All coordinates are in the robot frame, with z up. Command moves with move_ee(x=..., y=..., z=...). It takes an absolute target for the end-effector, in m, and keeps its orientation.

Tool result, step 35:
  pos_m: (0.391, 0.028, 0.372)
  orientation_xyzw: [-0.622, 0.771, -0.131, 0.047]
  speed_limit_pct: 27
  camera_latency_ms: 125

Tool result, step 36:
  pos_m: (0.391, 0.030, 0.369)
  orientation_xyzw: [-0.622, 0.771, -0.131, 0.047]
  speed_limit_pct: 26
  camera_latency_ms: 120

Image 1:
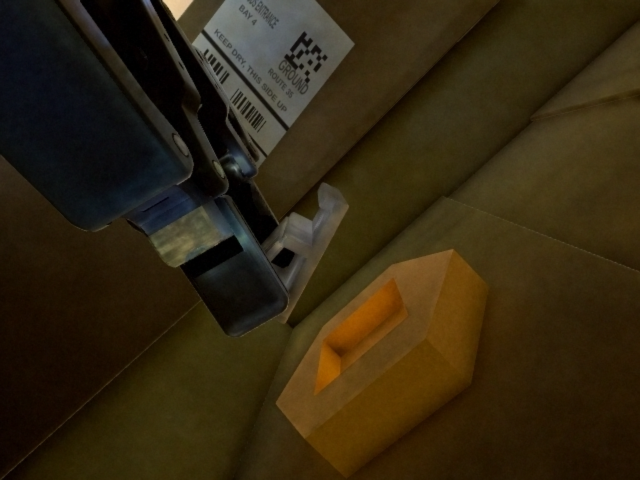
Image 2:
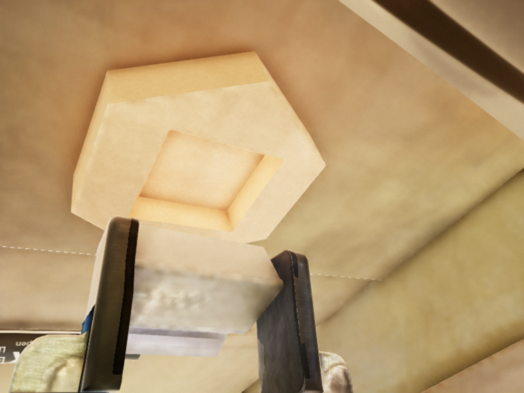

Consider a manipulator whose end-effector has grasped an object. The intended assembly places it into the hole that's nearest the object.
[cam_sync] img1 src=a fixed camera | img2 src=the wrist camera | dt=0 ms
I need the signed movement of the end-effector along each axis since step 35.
(0.000, 0.002, -0.003)

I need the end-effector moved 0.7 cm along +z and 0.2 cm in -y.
move_ee(x=0.391, y=0.028, z=0.376)

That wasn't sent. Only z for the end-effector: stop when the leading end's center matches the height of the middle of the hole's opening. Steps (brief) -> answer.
Now at (0.391, 0.030, 0.369)
Move by (0.000, 0.000, -0.035)
x: 0.391 + 0.000 = 0.391
y: 0.030 + 0.000 = 0.030
z: 0.369 - 0.035 = 0.334
So: move_ee(x=0.391, y=0.030, z=0.334)
